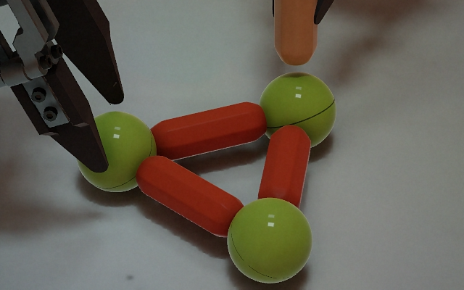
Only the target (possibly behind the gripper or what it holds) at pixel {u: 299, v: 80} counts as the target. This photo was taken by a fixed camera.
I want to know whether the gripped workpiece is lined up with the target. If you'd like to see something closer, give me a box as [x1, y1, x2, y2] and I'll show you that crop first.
[210, 0, 340, 130]
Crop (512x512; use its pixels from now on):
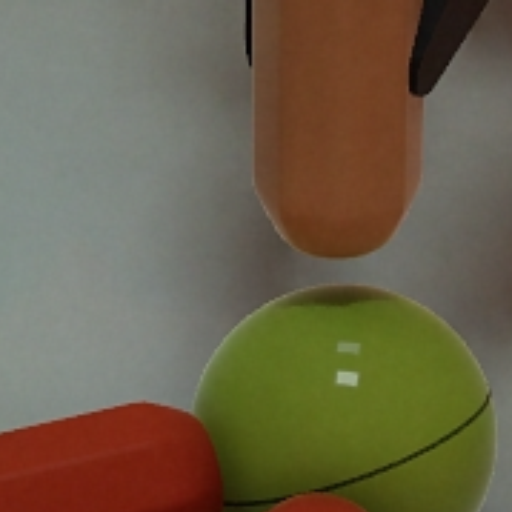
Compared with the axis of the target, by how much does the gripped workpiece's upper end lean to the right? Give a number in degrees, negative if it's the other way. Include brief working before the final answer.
Lower end at (337, 231)
20 mm back along its center line: (338, 75)
If it were straight, that would be at (346, 86)
The difference has a component of 9.2 px to the left
At about 9.16 px/mm, that's 9.2 / 9.16 = 1.0 mm
Its upper end leans asin(1.0 / 20) = 3° that way, so its lower end points to the right
So: -3
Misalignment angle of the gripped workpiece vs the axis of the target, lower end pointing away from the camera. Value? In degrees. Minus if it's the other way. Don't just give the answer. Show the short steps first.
Lower end at (337, 231)
20 mm back along its center line: (338, 75)
If it were straight, that would be at (346, 86)
The difference has a component of 11.3 px further from the camera
At about 5.45 px/mm, that's 11.3 / 5.45 = 2.1 mm
Its upper end leans asin(2.1 / 20) = 6° that way, so its lower end points nearer to the camera
So: -6
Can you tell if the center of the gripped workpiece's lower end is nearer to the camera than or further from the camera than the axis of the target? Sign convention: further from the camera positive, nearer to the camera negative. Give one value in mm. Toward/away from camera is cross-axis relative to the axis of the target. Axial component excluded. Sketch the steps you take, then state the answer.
Lower end at (337, 231), target at (351, 317)
Gap along the axis ≈ 4.0 mm
Pushed straight on, it lands at (335, 260)
Its miss has a component of 55.8 px further from the camera
Scale that way ≈ 5.58 px/mm
Offset = 55.8 / 5.58 = 10.0 mm
So: 10.0
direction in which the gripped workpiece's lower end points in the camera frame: [0.01, 0.82, 0.57]
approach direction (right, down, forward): [-0.03, 0.76, 0.65]
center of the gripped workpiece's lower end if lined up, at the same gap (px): (353, 288)
